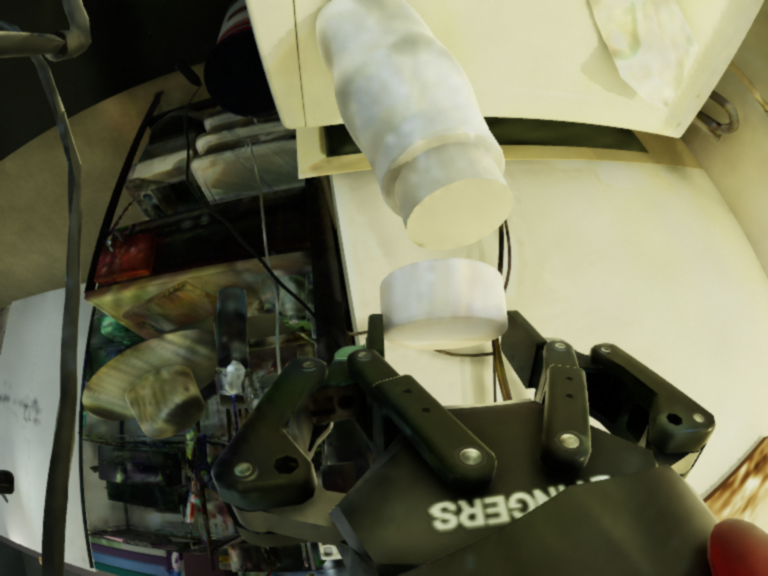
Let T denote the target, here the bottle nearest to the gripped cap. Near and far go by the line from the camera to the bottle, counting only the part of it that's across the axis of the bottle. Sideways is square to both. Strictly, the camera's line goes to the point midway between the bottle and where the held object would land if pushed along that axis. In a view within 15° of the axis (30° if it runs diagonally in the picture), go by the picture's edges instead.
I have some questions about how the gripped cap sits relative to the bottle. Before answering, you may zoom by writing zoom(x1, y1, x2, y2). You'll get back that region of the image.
zoom(290, 80, 590, 380)
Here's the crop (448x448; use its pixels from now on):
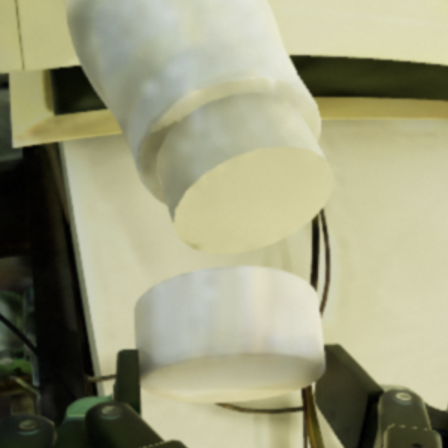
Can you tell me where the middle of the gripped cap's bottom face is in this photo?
[225, 306]
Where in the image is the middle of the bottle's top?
[256, 206]
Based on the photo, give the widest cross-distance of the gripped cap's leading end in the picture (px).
183
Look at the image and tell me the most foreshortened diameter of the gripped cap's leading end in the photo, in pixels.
73
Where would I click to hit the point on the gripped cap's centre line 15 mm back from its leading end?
[229, 348]
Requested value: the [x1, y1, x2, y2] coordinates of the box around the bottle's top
[174, 146, 334, 254]
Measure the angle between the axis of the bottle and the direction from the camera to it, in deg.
57
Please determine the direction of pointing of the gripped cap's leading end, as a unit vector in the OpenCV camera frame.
[-0.01, -0.92, 0.39]
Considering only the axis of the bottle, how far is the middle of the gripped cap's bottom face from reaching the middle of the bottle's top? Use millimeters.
22.0 mm
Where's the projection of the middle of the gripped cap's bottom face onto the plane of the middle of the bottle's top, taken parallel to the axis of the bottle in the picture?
[208, 252]
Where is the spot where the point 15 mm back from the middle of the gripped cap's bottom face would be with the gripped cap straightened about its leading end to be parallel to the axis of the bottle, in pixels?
[238, 346]
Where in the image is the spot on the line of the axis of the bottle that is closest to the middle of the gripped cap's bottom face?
[279, 262]
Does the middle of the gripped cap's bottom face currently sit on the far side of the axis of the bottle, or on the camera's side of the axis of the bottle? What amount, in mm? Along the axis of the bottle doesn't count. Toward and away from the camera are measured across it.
17.2 mm to the far side
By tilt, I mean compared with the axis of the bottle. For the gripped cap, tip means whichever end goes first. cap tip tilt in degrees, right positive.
12
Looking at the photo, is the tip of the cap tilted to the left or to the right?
To the right.
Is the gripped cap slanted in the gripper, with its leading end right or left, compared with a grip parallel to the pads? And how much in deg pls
0°
